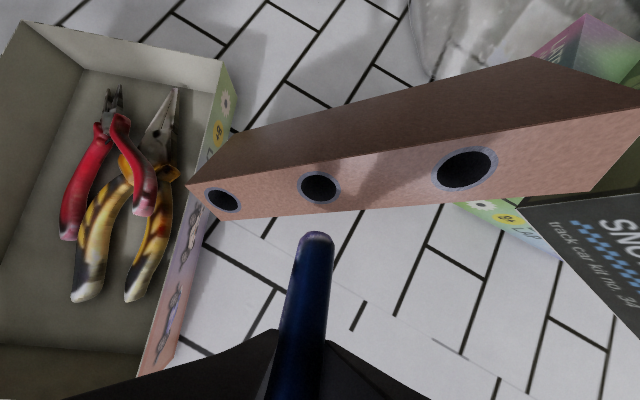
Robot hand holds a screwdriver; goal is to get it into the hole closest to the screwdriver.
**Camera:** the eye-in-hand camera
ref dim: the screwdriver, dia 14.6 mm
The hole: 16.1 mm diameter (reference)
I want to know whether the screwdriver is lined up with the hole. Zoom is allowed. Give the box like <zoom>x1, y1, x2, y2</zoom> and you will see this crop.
<zoom>160, 80, 480, 400</zoom>
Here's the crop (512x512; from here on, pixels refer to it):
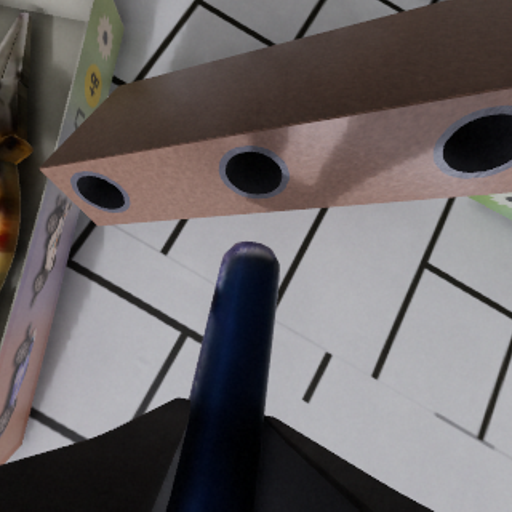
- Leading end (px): (253, 248)
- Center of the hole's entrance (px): (253, 174)
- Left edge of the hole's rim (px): (225, 168)
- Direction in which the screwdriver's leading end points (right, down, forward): [0.15, -0.77, 0.62]
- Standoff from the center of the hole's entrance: 18.7 mm
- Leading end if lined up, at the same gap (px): (241, 227)
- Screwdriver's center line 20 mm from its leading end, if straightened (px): (238, 328)
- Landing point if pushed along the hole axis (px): (263, 195)
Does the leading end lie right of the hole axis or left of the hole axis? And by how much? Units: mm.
4.1 mm right
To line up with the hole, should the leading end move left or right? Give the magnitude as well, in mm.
4.1 mm left
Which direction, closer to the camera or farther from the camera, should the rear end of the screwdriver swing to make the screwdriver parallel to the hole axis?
Closer
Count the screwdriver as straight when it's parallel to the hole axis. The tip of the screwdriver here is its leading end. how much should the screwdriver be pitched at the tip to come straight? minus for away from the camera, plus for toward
-5°
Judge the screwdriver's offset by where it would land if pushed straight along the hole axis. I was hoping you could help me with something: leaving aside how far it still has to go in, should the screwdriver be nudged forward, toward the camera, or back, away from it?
forward
